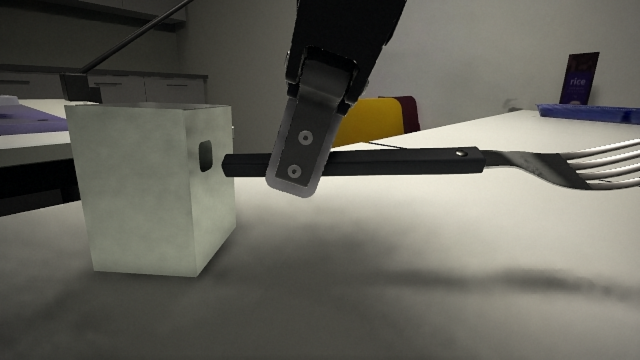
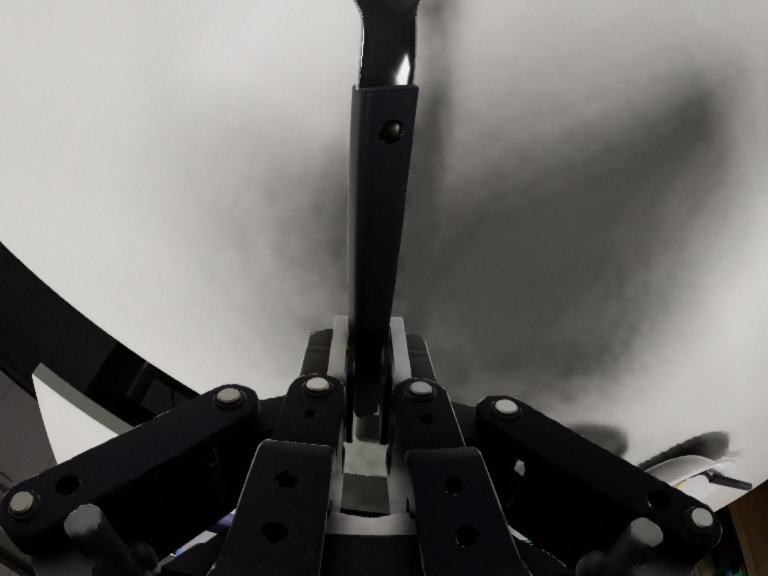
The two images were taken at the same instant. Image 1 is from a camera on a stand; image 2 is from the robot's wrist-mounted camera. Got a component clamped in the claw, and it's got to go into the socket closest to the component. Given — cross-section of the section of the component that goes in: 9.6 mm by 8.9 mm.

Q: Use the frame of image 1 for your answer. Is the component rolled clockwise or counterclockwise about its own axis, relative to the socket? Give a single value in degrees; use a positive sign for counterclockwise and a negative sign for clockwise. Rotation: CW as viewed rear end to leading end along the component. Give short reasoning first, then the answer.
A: Across its leading end, its midline runs from (222, 158) to (227, 172)
Matched to the socket, that would run from (223, 156) to (226, 175)
So it's rolled about 29° counterclockwise
Answer: 29
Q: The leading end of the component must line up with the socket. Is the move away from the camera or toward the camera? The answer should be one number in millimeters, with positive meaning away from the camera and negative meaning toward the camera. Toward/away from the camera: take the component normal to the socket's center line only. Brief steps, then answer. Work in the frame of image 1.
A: Image 1: leading end at (225, 165), socket at (206, 156)
Image 2: leading end at (364, 407), socket at (373, 428)
Let g be the gap along the axis, d the offset away from image 1's camera, and s the offset downward in image 1
s ≈ 3.9 mm
In image 1 it looks 8.1 mm out along the axis: 0.92 g + 0.39 d - 0.01 s = 8.1
In image 2 it looks -4.7 mm across the axis (right is positive): -0.98 d + 0.2 s = -4.7
Solving: g = 6.5 mm, d = 5.6 mm
Answer: -5.6
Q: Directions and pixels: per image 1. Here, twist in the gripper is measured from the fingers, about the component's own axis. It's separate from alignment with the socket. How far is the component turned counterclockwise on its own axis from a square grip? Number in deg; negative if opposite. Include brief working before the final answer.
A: Across its leading end, its midline runs from (222, 158) to (227, 172)
Square in the fingers, that would run from (223, 156) to (226, 174)
So it's rolled about 23° counterclockwise
Answer: 23
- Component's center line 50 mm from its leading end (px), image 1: (336, 163)
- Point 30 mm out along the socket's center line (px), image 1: (275, 159)
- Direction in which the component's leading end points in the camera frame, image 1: [-1.00, 0.02, 0.05]
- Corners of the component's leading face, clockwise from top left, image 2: (349, 402), (370, 395), (379, 412), (357, 420)
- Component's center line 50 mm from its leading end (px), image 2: (369, 317)
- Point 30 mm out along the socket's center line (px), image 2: (380, 382)
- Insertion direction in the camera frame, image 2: [-0.09, 0.79, 0.61]
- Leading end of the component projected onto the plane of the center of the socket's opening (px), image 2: (363, 416)
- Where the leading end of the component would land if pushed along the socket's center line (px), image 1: (211, 165)
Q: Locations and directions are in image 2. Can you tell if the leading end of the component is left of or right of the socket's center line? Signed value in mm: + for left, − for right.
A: 4.6
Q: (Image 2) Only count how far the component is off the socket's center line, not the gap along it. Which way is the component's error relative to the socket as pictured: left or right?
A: Left
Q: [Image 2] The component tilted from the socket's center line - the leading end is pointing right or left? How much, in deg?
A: Right, 1°
